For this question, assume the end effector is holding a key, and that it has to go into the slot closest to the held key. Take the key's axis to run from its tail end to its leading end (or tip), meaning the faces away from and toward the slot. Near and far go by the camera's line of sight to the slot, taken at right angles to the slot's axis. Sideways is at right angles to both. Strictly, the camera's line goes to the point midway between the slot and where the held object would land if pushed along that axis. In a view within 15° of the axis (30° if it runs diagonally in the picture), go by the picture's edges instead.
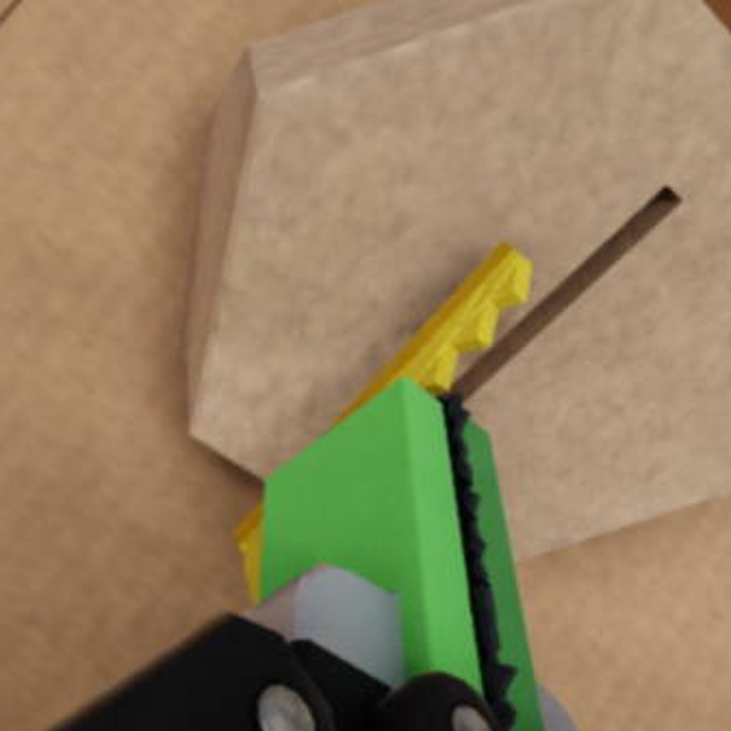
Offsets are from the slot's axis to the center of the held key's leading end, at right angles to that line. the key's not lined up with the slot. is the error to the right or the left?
to the left
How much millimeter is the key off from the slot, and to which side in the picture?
22.8 mm to the left
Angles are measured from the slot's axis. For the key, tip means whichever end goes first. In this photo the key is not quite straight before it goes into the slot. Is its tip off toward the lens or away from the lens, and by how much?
Away from the lens, 4°
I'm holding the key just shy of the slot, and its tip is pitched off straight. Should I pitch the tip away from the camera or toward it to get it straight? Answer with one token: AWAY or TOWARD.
TOWARD
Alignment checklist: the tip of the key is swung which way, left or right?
left
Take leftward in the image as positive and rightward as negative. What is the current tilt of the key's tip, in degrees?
8°
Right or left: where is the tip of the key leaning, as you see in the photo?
left
